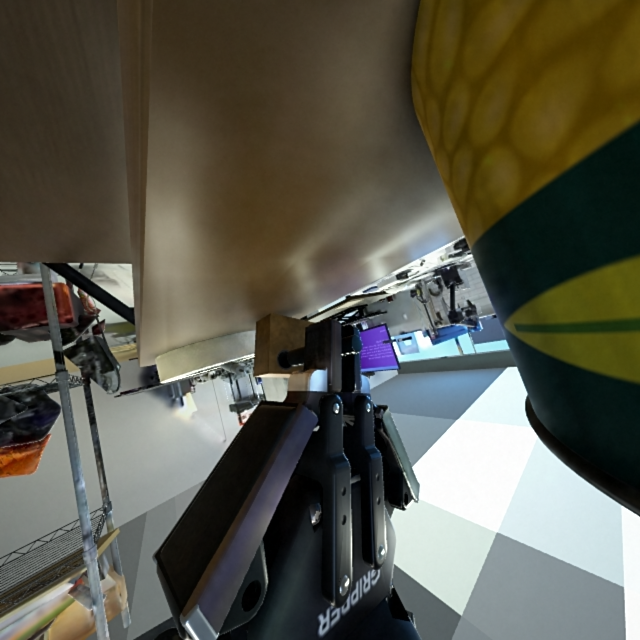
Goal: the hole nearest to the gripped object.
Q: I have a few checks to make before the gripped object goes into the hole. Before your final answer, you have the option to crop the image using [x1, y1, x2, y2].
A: [250, 300, 350, 400]
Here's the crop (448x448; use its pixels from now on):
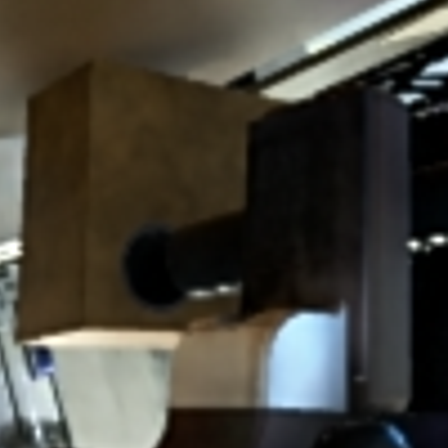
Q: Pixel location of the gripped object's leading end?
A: (197,259)
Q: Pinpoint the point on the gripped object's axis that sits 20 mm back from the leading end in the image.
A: (284,239)
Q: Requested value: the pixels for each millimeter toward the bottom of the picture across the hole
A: 5.8
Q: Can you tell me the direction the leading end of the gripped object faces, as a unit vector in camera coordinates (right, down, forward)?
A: [-0.69, 0.25, 0.68]
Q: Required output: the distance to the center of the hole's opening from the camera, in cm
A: 17.8 cm
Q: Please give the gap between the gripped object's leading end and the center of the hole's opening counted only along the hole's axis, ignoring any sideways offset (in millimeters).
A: 22
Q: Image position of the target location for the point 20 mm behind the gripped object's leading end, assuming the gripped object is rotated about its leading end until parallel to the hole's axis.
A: (277,237)
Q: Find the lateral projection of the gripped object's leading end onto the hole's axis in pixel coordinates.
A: (234,246)
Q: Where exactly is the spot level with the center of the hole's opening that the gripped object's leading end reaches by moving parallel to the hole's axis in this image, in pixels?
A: (123,279)
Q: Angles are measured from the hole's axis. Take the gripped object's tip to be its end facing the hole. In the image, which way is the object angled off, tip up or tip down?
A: Tip up
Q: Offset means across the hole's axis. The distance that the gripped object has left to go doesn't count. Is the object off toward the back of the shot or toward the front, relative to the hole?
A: Toward the front
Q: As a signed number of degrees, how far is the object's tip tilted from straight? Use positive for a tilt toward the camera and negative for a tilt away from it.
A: +2.9°
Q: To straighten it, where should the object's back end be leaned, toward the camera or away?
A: It should be leaned toward the camera.
